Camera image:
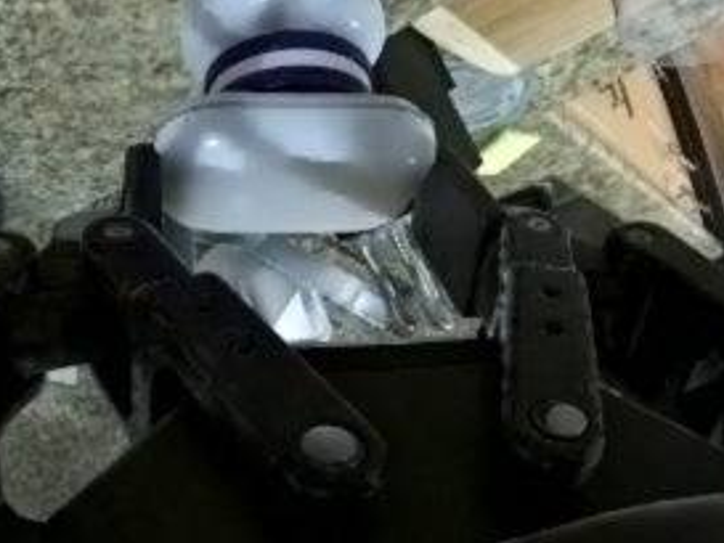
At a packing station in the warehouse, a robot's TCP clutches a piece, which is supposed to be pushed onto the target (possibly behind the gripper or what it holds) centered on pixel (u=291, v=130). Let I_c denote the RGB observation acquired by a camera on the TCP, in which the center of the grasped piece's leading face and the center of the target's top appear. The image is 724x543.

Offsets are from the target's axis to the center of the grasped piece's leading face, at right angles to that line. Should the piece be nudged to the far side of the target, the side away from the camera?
Yes
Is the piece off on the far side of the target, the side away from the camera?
No
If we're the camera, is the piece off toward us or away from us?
toward us
